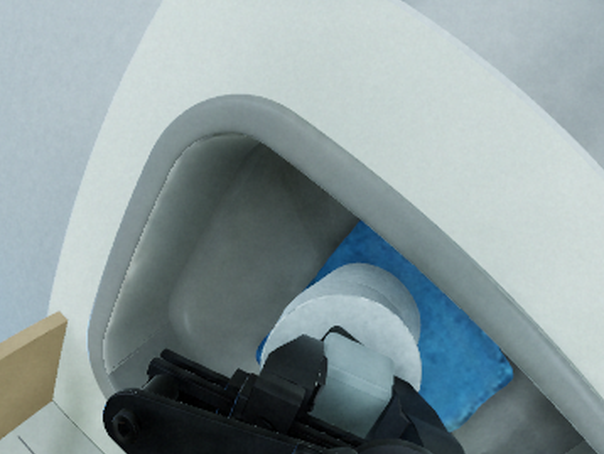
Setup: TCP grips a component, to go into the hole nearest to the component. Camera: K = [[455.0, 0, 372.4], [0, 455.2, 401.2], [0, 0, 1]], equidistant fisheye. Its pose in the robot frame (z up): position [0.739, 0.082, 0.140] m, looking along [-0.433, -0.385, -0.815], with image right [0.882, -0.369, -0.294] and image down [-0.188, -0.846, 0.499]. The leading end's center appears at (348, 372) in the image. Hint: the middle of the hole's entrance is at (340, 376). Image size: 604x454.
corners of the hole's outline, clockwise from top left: (335, 322), (395, 371), (345, 425), (286, 381)
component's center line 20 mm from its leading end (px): (341, 404)
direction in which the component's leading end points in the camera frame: [0.05, -0.55, 0.83]
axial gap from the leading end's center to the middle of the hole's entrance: 2.6 mm
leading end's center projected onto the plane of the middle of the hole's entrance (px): (348, 369)

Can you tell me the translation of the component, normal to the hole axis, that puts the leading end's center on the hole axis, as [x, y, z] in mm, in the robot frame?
[-3.1, -1.2, 1.3]

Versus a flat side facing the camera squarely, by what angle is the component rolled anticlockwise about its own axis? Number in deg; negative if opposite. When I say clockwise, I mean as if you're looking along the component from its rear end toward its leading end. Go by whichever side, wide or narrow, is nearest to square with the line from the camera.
-15

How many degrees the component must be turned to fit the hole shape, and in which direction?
15° clockwise

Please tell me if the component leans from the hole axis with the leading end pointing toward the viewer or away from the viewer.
toward

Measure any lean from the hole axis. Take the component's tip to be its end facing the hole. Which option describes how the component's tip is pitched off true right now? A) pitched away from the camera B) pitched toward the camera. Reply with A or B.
B

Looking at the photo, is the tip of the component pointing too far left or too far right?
It's pointing too far right.

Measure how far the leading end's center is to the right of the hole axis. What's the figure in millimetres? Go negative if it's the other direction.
2.6

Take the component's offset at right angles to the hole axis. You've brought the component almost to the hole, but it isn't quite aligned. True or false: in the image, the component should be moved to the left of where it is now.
True

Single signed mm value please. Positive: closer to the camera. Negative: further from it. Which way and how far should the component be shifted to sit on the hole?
-2.4

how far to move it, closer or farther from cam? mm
farther, 2.4 mm

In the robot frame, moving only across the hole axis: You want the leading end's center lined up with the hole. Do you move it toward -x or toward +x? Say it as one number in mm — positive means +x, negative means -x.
-3.1

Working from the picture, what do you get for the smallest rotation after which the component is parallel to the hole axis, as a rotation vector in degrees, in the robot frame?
[-7, 10, 3]
